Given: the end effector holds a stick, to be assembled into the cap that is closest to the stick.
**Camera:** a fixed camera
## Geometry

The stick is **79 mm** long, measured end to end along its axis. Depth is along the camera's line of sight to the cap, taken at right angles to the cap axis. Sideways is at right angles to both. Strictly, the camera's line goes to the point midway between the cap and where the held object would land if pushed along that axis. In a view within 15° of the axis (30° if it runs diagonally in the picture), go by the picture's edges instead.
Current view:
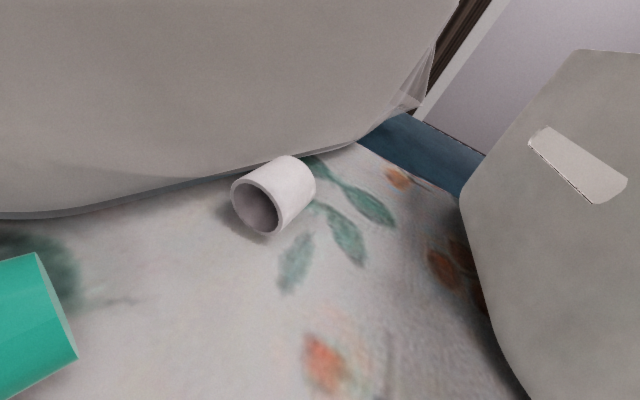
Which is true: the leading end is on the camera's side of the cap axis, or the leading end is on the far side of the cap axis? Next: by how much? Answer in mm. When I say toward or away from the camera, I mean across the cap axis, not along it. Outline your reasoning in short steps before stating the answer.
Leading end at (58, 304), cap at (255, 209)
Gap along the axis ≈ 48.0 mm
Pushed straight in, it lands at (254, 184)
Its miss has a component of 13.6 px towards the camera
Scale that way ≈ 1.74 px/mm
Offset = 13.6 / 1.74 = 7.8 mm
Answer: camera's side, 7.8 mm
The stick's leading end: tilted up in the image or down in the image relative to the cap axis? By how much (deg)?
down, 15°
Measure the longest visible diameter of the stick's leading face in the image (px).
115 px
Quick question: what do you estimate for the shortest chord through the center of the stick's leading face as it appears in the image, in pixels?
6 px
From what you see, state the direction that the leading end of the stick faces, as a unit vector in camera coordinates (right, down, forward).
[0.58, -0.25, 0.77]
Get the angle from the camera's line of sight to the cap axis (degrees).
56°
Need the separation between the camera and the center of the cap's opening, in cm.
8.3 cm
